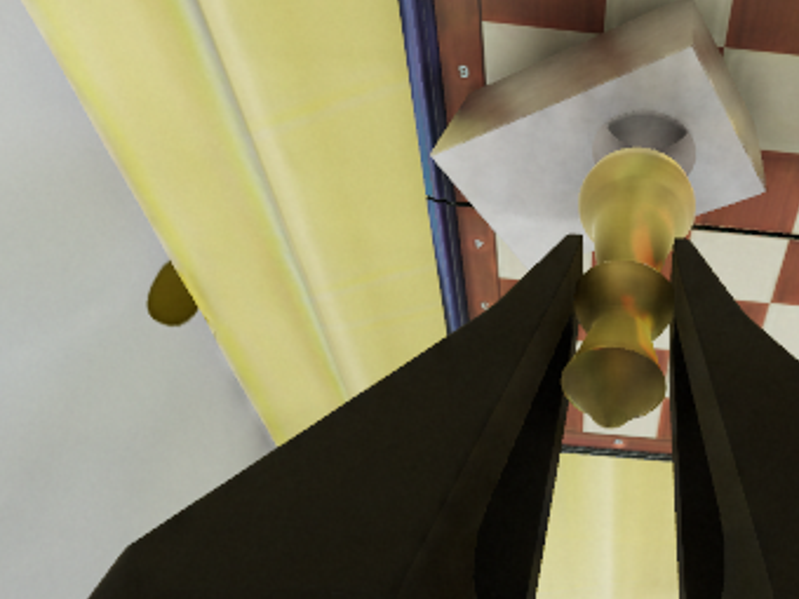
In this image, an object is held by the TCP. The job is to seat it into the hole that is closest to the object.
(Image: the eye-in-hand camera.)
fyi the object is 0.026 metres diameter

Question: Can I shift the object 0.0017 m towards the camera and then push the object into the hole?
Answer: Not yet. That move goes the wrong way. Tilt the object's back end 6° away from the camera, pivoting on its leading end. Shift the object 0.0017 m away from the camera. Then slide it straight in.

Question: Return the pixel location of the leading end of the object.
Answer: [638, 192]

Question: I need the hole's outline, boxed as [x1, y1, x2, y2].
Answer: [592, 109, 696, 194]

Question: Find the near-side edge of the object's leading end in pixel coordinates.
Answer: [643, 146]

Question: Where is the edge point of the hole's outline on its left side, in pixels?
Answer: [591, 148]

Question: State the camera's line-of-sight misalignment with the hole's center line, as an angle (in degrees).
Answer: 37

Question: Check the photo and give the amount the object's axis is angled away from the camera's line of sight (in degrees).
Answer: 35

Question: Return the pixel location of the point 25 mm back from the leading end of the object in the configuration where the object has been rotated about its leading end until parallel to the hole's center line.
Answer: [629, 277]

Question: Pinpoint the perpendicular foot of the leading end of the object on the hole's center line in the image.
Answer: [639, 198]

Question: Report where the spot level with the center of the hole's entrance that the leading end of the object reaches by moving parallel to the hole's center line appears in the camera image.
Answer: [643, 148]

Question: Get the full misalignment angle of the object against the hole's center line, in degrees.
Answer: 6
